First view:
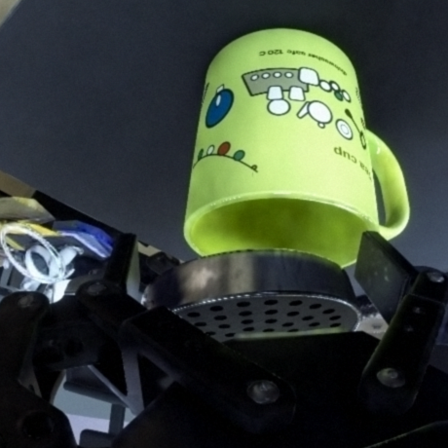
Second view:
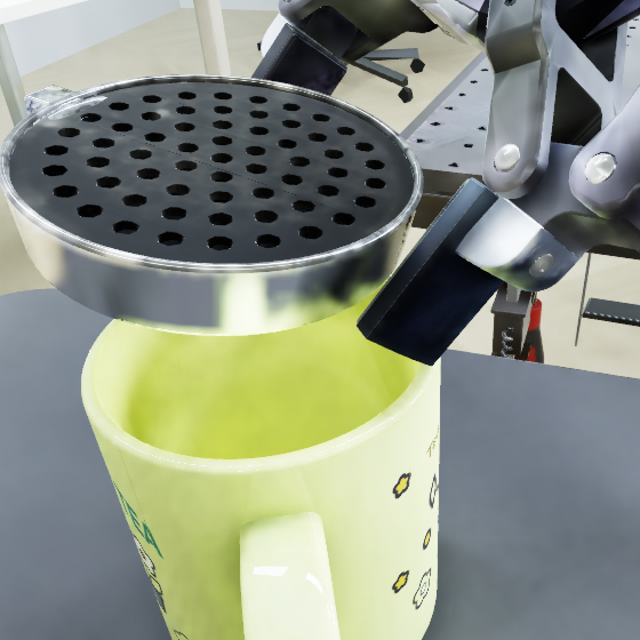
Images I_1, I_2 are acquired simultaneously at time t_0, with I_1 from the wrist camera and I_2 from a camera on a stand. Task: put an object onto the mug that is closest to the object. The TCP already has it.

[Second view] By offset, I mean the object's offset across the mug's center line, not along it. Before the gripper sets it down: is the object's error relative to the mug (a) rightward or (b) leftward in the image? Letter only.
b
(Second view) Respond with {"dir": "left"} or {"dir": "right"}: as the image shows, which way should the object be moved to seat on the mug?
{"dir": "right"}
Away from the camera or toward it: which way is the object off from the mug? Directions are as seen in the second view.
away
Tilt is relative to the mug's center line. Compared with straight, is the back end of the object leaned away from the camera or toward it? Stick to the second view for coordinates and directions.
Toward the camera
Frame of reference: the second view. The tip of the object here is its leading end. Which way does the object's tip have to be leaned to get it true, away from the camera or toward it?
Toward
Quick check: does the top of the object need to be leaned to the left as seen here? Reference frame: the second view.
Yes.
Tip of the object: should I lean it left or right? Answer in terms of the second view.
Right.
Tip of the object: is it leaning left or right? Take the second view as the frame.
Left.
